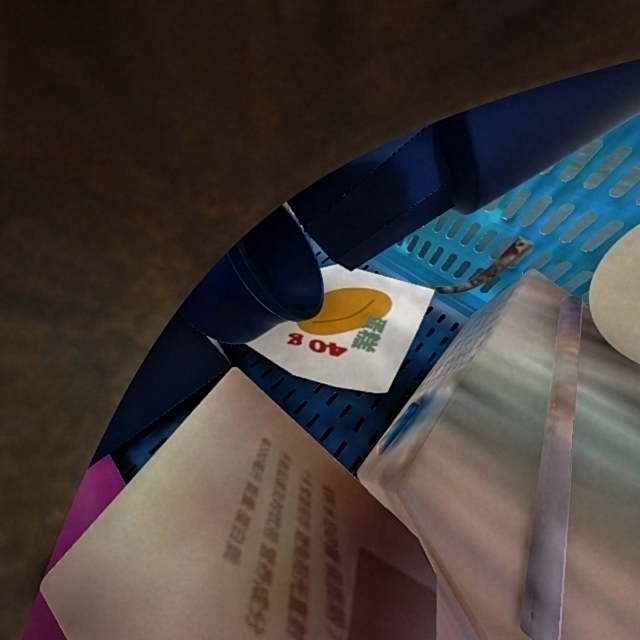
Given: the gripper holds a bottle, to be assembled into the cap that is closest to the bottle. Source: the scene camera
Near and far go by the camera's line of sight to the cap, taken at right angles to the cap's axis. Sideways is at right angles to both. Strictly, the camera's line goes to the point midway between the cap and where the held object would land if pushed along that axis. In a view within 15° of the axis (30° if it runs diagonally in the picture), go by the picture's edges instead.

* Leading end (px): (317, 210)
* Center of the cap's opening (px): (288, 252)
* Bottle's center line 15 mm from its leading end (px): (360, 172)
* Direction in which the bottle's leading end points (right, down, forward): [-0.78, 0.43, 0.46]
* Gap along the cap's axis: 15.4 mm
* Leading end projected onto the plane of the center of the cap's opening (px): (277, 235)
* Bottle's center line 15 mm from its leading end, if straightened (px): (364, 180)
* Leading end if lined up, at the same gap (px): (327, 229)
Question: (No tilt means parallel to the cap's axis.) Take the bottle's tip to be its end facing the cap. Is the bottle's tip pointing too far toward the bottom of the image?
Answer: Yes
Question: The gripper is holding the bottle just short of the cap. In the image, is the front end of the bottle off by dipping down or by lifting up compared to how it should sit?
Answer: down
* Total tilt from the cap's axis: 8°
